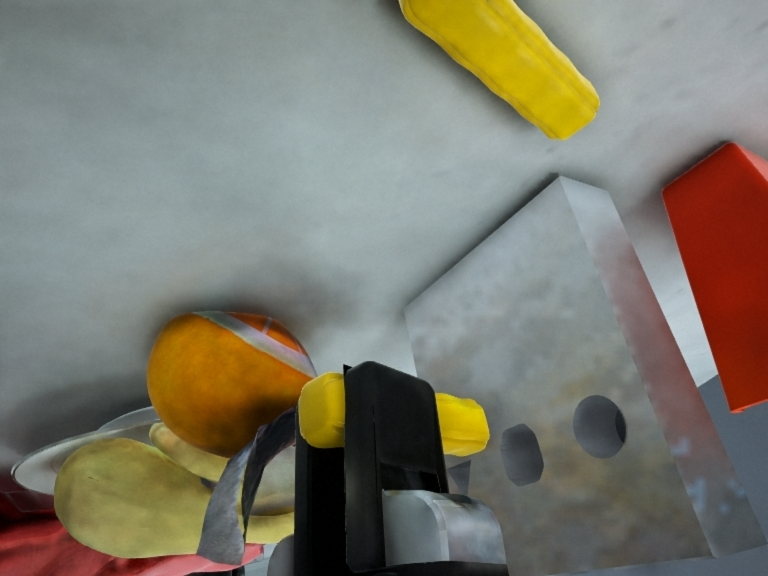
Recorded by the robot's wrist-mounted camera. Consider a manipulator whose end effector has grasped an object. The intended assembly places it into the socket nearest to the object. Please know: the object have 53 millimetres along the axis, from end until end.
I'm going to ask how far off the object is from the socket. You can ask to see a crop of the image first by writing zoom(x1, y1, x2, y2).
zoom(390, 330, 590, 530)
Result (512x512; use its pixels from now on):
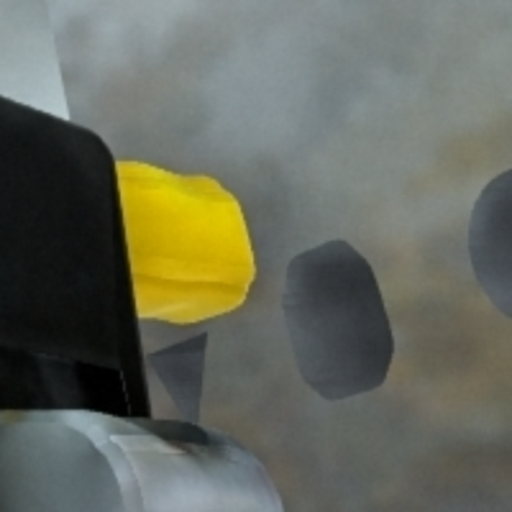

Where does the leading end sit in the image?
(207, 251)

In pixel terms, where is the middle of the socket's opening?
(334, 319)

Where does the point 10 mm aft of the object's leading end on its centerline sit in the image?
(148, 243)

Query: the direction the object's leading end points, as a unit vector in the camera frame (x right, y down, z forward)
[0.69, 0.26, 0.68]

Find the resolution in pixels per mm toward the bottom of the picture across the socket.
9.8

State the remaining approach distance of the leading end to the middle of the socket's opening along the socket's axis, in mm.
17 mm

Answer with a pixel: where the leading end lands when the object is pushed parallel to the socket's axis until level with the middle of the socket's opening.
(330, 248)

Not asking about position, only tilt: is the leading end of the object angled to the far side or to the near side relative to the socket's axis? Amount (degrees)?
15° to the far side

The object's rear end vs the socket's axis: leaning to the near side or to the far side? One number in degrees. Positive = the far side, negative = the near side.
-15

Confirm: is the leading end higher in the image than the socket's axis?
yes

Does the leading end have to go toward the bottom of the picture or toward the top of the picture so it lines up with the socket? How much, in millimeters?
7 mm down

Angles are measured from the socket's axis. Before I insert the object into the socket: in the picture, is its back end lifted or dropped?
Lifted

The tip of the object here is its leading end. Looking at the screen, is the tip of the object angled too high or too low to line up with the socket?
Too low
